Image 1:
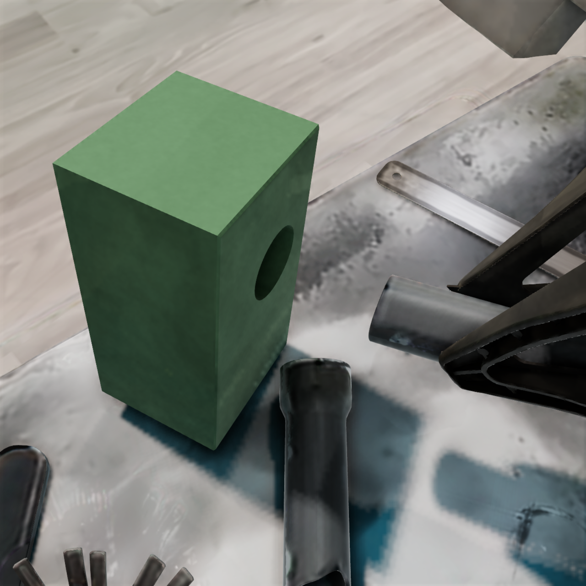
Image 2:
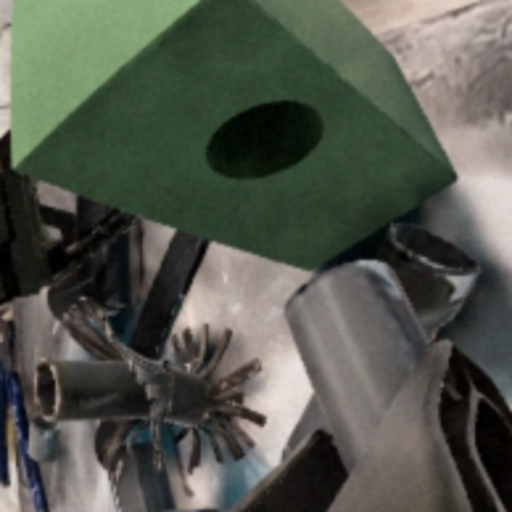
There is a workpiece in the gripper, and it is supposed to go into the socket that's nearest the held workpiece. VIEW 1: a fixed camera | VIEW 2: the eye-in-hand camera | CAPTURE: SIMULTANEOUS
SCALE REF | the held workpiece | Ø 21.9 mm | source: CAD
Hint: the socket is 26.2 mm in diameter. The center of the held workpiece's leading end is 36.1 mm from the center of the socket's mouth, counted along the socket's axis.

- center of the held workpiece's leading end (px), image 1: (379, 307)
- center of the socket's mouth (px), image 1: (274, 263)
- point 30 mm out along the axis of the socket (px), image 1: (359, 300)
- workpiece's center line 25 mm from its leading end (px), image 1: (458, 330)
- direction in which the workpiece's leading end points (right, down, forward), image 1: [-0.92, -0.28, 0.27]
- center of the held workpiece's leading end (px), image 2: (338, 291)
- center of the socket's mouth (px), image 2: (265, 142)
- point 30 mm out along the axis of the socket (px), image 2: (311, 267)
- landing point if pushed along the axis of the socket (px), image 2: (279, 139)
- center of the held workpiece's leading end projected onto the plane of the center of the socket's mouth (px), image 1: (277, 262)

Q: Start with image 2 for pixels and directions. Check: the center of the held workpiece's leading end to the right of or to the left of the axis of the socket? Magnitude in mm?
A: 3.1 mm right

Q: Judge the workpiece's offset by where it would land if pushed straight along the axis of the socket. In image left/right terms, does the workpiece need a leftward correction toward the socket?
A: Yes

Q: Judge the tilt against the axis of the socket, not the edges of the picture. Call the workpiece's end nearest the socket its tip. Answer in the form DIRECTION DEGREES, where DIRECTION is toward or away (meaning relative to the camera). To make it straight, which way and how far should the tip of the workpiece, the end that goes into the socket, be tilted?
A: toward 7

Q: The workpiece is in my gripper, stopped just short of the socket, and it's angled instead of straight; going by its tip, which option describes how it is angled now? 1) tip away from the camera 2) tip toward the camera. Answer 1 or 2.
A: 1

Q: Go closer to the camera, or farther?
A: Closer.

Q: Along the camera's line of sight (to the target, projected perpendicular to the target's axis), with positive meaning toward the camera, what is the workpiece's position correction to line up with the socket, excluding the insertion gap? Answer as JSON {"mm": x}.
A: {"mm": 0.7}
